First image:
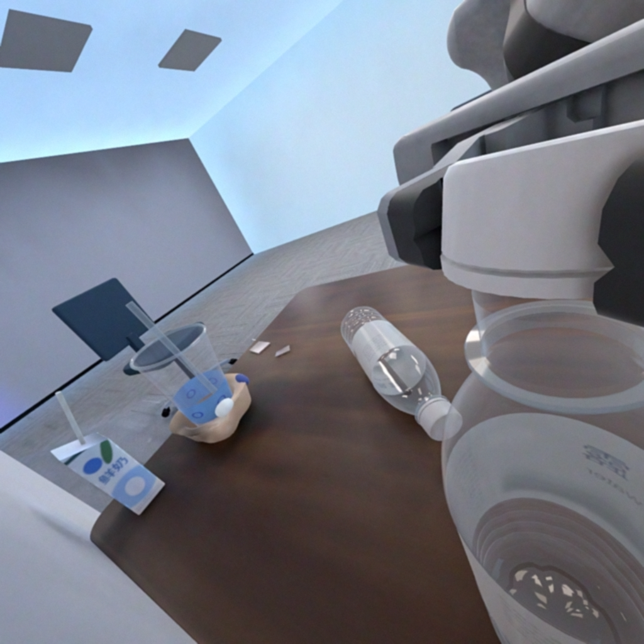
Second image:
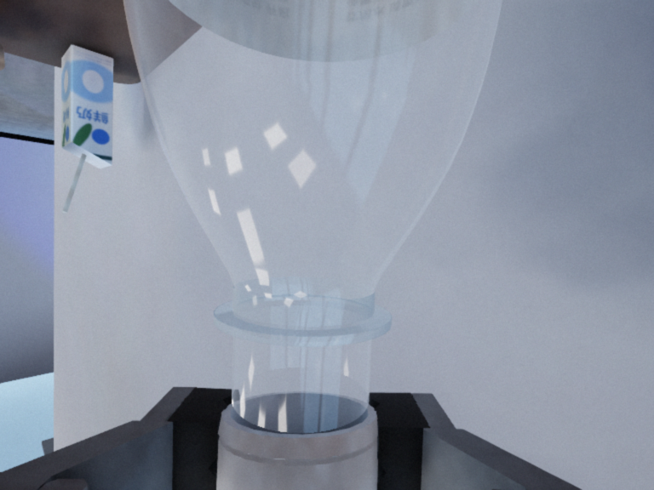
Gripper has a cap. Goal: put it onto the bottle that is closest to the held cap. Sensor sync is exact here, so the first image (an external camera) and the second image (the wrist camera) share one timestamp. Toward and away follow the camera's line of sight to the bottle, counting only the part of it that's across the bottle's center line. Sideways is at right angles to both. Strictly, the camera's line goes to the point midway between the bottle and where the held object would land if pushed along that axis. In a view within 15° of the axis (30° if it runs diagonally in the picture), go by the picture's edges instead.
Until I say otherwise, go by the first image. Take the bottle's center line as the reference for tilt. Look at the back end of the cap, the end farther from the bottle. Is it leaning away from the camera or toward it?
Away
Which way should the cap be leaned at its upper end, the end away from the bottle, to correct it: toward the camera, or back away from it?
Toward the camera
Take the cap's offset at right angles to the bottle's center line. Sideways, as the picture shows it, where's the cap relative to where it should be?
Too far left
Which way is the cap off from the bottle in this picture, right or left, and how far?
Left, 2 mm
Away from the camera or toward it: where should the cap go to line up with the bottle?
Away from it
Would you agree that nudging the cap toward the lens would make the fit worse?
Yes
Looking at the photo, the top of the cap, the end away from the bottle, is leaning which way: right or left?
right
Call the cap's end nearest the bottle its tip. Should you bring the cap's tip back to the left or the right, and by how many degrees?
The right, 8°
